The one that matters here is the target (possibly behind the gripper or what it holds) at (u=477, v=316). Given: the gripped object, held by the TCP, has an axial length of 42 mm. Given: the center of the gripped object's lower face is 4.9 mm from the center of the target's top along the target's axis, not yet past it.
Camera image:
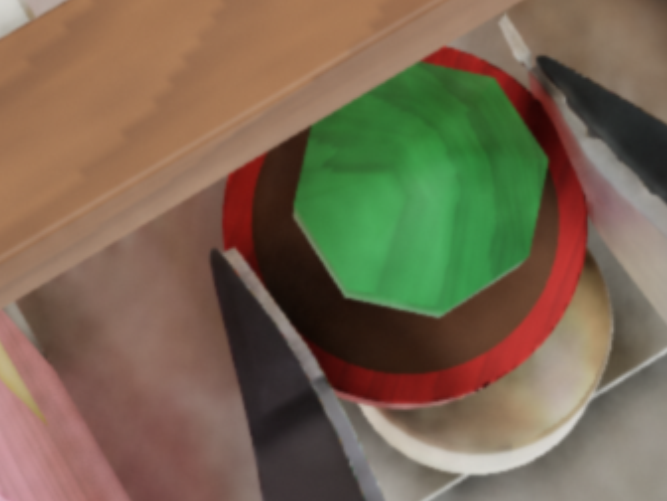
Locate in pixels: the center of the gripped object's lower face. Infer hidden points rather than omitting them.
(399, 233)

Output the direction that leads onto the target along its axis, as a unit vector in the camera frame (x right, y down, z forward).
[0.03, 0.26, 0.96]

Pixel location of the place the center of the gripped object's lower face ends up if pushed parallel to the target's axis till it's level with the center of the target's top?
(399, 244)

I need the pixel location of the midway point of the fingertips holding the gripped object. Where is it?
(379, 184)

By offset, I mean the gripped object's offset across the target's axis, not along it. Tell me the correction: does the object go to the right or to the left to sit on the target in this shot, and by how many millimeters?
To the right, 8 millimeters

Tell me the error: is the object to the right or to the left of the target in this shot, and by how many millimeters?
To the left, 8 millimeters

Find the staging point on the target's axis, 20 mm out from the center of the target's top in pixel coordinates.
(485, 273)

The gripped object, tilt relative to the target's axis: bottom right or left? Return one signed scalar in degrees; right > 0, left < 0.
-3

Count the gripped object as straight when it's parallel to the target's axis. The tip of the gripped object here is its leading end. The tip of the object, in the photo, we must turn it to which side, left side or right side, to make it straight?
right

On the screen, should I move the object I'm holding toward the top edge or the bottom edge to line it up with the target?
bottom

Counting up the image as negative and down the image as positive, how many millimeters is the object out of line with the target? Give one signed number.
-8 mm

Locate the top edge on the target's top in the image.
(474, 186)

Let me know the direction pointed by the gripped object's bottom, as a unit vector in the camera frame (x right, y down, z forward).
[-0.02, 0.15, 0.99]

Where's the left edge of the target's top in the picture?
(342, 317)

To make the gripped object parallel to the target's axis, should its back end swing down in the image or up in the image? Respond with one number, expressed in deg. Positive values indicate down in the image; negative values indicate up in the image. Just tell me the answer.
-7

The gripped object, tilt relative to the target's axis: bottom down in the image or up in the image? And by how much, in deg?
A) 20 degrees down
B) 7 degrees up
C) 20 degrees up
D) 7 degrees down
B
